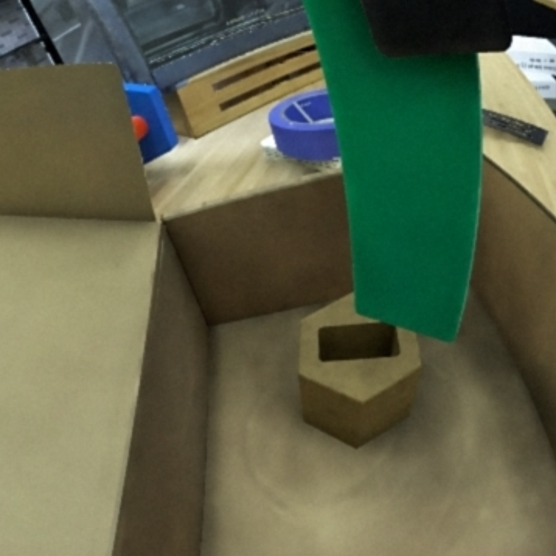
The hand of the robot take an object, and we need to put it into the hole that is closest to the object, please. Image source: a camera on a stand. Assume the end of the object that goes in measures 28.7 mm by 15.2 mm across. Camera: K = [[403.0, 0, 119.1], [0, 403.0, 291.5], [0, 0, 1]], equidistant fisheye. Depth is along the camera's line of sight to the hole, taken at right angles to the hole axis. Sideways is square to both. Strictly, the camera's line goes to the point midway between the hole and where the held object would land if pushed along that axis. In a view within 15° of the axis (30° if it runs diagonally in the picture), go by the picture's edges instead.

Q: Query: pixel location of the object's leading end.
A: (410, 308)
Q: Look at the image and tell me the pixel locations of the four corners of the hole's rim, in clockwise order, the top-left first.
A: (317, 327), (394, 320), (401, 355), (318, 362)
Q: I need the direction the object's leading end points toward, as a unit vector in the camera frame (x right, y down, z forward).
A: [0.40, 0.73, 0.56]
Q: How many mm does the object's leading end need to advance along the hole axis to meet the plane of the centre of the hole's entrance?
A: 33 mm
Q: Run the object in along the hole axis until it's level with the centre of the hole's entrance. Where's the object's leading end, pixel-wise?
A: (399, 382)
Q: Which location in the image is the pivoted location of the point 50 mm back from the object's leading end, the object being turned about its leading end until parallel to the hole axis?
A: (412, 119)
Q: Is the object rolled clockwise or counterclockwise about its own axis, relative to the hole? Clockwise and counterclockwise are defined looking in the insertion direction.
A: clockwise
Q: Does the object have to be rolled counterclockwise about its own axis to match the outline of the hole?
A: yes
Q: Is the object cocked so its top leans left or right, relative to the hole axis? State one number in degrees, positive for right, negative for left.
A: 0
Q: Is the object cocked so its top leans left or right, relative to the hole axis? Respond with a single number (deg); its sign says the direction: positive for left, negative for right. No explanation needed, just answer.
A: 0
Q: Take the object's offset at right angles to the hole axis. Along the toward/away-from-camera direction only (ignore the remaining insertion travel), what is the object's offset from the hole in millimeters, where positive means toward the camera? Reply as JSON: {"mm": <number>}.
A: {"mm": 16}
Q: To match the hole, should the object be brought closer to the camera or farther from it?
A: Farther
